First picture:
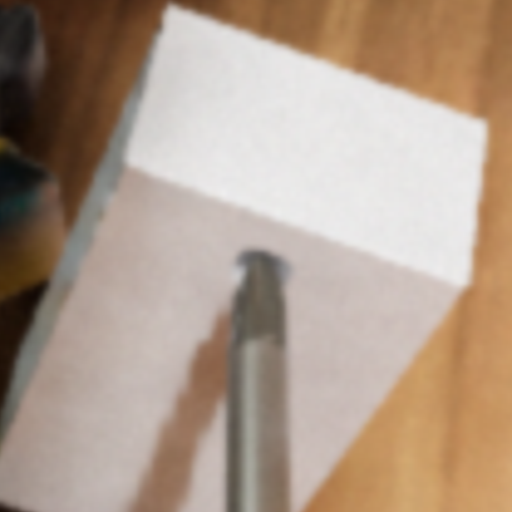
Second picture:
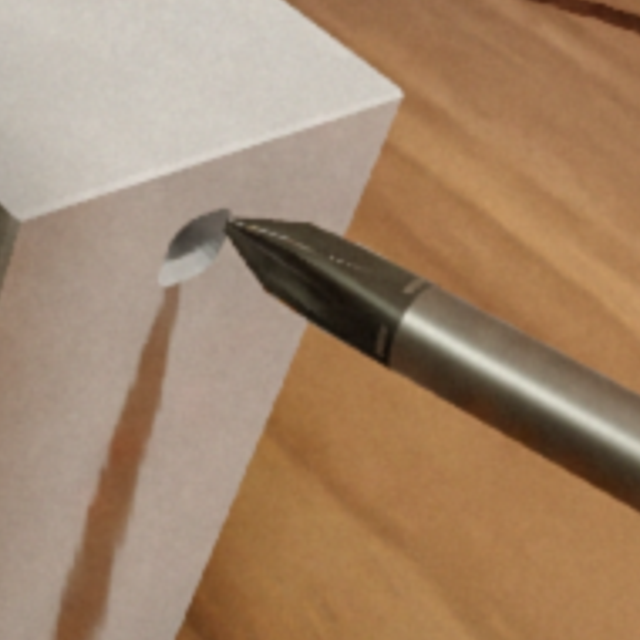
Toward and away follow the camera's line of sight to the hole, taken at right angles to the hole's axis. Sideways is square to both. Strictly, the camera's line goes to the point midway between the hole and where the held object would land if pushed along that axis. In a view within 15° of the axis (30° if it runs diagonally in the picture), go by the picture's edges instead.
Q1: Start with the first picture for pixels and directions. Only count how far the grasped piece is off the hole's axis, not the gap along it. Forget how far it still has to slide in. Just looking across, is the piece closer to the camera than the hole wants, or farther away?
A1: closer
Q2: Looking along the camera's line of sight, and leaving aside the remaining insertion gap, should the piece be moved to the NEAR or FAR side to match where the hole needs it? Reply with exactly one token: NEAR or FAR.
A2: FAR
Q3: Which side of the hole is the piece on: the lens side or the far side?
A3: the lens side
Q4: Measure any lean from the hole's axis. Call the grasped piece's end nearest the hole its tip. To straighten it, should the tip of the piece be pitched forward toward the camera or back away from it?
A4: The tip should be pitched forward toward the camera.
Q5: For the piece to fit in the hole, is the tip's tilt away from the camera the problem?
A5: Yes
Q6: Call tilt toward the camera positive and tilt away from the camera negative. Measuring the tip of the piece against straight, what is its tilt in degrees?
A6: -7.7°
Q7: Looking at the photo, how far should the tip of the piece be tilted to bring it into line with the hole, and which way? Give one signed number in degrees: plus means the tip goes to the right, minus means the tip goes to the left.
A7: 7.6°
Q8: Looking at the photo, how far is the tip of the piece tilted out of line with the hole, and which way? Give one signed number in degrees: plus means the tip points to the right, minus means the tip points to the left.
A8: -7.6°
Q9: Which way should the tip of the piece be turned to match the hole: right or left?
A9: Right
